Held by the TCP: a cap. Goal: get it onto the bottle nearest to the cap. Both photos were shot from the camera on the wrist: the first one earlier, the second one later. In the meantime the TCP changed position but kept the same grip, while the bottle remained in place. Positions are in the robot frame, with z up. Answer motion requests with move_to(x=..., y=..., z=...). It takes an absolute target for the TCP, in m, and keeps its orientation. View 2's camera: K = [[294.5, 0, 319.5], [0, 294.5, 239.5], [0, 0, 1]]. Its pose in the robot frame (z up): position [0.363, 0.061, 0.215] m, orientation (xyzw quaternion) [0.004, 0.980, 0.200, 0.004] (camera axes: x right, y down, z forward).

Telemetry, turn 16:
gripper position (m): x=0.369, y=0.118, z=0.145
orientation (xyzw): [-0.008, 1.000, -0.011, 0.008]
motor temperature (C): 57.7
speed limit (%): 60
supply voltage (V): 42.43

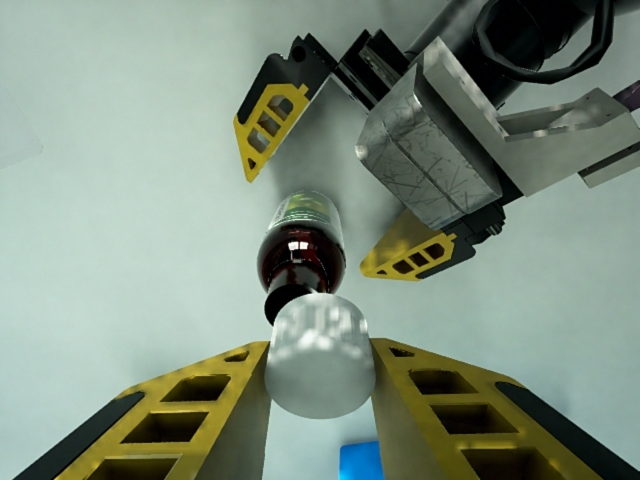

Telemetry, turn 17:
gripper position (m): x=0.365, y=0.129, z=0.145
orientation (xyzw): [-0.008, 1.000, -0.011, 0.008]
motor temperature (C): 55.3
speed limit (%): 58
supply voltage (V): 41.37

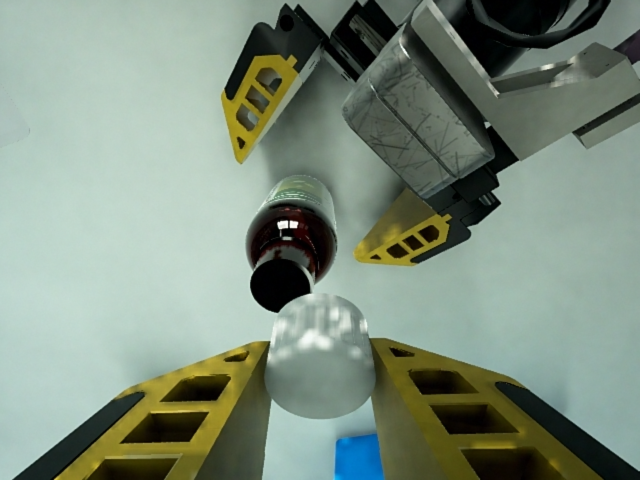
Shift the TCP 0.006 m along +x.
move_to(x=0.371, y=0.129, z=0.145)
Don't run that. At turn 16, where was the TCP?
x=0.369, y=0.118, z=0.145
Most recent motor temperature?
55.3 C
